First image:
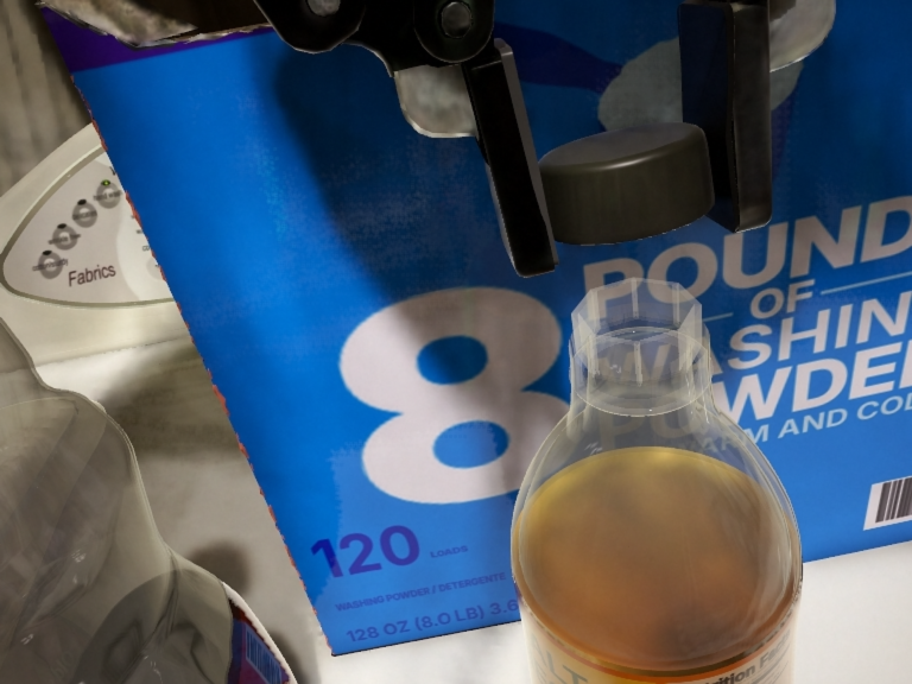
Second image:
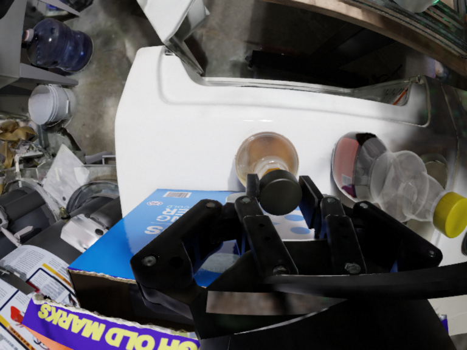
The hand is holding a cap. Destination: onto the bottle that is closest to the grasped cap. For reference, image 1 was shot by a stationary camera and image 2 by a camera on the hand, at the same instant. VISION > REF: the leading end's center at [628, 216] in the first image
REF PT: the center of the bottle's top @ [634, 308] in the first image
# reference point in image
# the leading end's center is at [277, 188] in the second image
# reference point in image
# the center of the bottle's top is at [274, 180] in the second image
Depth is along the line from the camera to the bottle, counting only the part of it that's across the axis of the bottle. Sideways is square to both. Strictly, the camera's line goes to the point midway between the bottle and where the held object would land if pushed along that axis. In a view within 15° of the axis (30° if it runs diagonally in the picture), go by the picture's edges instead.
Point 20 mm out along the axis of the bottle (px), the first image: [629, 215]
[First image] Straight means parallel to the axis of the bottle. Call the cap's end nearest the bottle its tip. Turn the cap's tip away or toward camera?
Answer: away
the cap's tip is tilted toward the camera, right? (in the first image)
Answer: yes
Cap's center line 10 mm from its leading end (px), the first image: [619, 161]
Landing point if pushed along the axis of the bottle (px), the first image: [633, 307]
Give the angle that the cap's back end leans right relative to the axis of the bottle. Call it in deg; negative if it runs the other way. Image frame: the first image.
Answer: -5.3
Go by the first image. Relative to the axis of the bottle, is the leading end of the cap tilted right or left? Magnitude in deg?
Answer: Right, 5.3°
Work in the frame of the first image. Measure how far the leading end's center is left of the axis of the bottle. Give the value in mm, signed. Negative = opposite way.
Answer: 0
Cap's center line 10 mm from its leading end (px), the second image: [280, 195]
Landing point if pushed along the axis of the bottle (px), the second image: [274, 181]
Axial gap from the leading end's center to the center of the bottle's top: 20 mm
